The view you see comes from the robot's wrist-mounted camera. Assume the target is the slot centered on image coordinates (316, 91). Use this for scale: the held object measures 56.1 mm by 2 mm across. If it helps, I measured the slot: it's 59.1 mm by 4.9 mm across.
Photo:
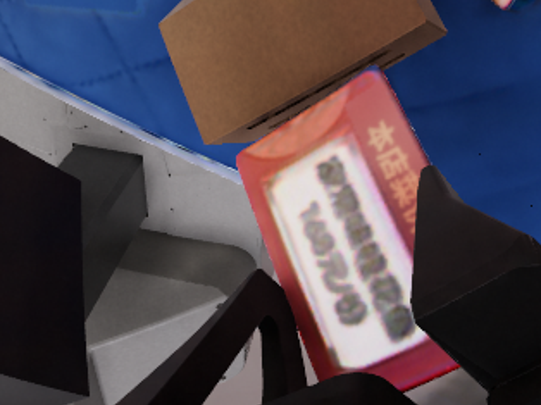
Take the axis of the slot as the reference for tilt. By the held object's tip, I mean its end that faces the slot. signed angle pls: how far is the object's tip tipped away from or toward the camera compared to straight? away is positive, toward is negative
+17°
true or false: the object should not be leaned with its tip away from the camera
true
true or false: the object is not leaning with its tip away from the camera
false
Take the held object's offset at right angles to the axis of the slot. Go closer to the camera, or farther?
Farther.
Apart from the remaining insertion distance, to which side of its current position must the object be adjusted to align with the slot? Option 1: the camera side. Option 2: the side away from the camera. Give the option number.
2
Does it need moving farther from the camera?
Yes.
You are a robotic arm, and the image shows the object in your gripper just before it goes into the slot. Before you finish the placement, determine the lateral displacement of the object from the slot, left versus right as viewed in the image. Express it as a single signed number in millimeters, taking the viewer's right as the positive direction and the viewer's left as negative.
-7 mm
